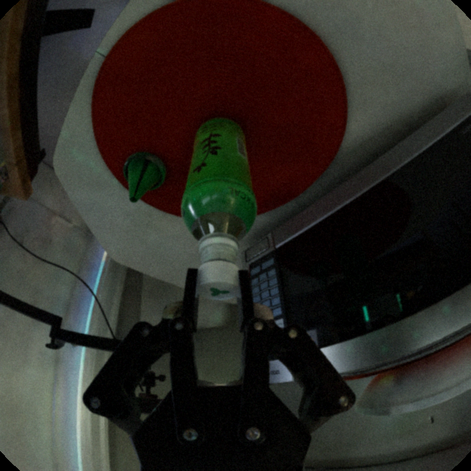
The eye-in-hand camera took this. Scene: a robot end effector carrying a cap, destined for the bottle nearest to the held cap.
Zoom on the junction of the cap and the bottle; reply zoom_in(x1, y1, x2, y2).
zoom_in(170, 220, 270, 320)
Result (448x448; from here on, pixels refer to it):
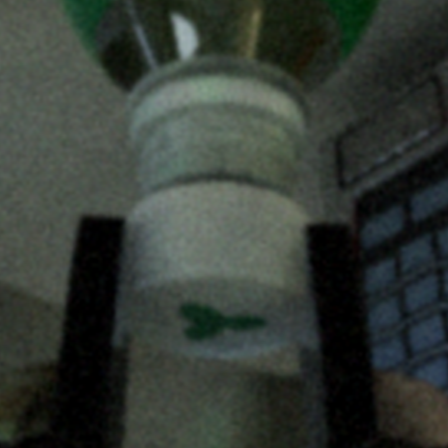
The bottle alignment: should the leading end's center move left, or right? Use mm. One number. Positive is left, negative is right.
-0.2
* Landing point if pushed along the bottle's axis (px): (217, 200)
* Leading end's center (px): (217, 230)
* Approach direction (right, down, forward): [-0.05, -0.79, 0.61]
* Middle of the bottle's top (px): (219, 210)
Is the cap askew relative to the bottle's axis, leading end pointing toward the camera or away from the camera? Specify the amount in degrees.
2° away
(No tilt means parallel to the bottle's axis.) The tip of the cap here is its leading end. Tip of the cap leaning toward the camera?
No
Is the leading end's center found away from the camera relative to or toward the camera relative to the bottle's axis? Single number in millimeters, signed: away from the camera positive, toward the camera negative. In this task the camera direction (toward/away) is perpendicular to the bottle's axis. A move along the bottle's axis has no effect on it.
-3.2
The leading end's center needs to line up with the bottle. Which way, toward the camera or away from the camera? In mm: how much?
3.2 mm away
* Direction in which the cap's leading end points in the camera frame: [-0.04, -0.77, 0.64]
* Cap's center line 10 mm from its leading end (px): (217, 286)
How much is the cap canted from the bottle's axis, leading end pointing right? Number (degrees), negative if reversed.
1
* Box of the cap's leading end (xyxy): [123, 178, 313, 275]
